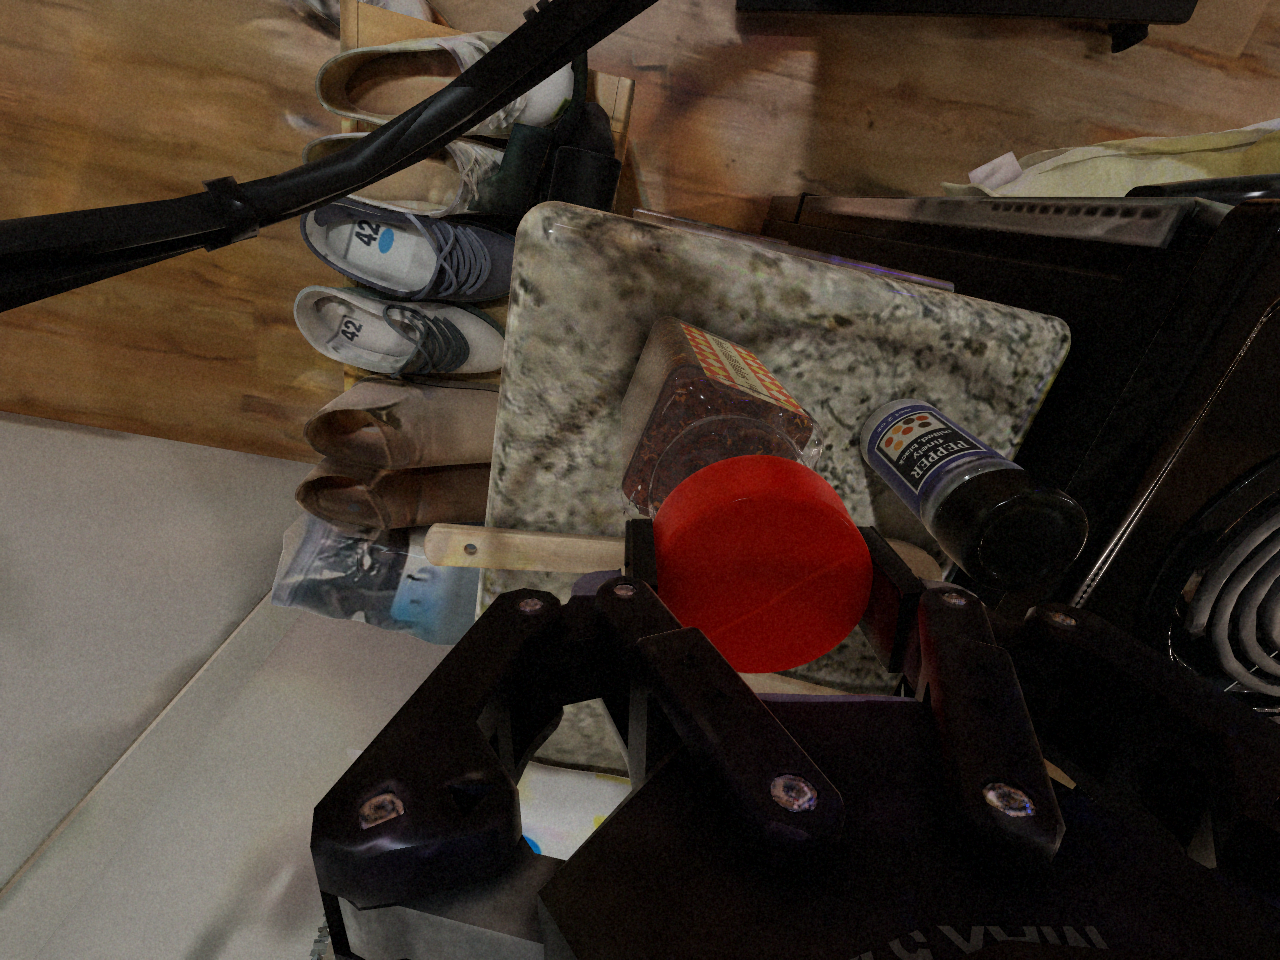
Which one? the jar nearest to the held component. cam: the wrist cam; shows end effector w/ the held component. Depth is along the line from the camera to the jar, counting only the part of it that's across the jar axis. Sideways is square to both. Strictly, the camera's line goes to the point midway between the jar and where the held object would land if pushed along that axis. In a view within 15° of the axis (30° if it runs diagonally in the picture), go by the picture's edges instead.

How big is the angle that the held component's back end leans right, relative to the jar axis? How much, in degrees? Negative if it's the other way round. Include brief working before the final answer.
Leading end at (747, 545)
20 mm back along its center line: (759, 588)
If it were straight, that would be at (762, 588)
The difference has a component of 2.7 px left
At about 4.03 px/mm, that's 2.7 / 4.03 = 0.7 mm
Its back end leans asin(0.7 / 20) = 2° that way, so its leading end points right
Answer: -2

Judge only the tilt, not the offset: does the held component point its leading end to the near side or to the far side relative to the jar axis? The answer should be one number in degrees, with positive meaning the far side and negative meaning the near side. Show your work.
If it were straight, the held component would be seen about 34° from end-on
It's seen about 33° from end-on
Its back end leans 34 - 33 = 1° to the near side, so its leading end points to the far side
Answer: +1

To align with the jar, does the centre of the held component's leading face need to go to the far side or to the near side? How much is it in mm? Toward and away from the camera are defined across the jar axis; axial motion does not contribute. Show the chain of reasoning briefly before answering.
Leading end at (747, 545), jar at (740, 524)
Gap along the axis ≈ 8.4 mm
Pushed straight on, it lands at (742, 530)
Its miss has a component of 6.7 px to the far side
Scale that way ≈ 2.92 px/mm
Offset = 6.7 / 2.92 = 2.3 mm
Answer: near side, 2.3 mm

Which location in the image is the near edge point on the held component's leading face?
(717, 459)

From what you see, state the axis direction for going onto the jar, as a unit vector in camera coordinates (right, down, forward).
[-0.02, -0.43, 0.90]

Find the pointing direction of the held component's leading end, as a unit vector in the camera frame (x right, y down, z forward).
[0.01, -0.43, 0.90]

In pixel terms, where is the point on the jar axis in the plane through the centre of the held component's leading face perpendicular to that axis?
(745, 539)
